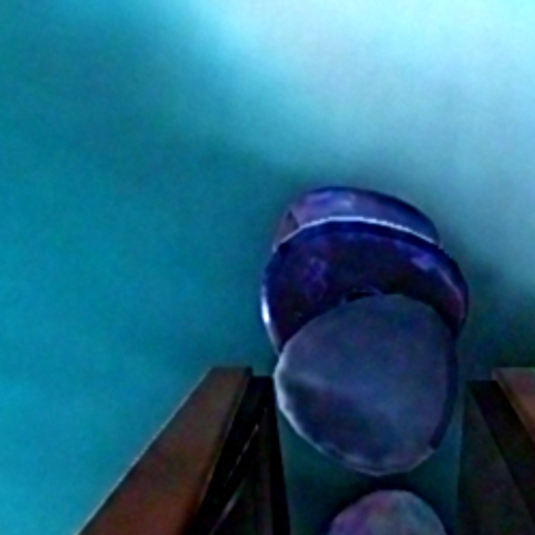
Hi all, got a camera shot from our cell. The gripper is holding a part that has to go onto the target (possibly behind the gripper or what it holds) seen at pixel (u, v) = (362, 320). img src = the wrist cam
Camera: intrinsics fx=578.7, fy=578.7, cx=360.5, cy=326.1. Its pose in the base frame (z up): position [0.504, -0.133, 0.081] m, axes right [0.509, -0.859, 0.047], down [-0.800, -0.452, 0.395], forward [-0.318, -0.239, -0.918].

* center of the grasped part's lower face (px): (371, 382)
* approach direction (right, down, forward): [-0.05, -0.39, 0.92]
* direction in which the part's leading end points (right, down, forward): [-0.03, -0.12, 0.99]
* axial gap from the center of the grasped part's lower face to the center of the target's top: 3.3 mm
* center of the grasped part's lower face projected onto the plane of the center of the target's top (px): (369, 368)
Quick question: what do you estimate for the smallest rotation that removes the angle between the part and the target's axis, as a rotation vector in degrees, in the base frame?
[9, -13, 0]
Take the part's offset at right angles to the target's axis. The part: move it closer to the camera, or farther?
Closer
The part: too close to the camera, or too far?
Too far
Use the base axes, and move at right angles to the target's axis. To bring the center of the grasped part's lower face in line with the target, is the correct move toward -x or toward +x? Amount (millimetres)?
+x, 4.8 mm
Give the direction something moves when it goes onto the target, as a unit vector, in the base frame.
[0.00, 0.00, -1.00]
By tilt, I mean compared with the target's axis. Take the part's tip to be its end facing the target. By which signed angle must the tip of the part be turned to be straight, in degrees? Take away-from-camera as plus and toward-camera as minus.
-16.2°
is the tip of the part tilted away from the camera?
yes
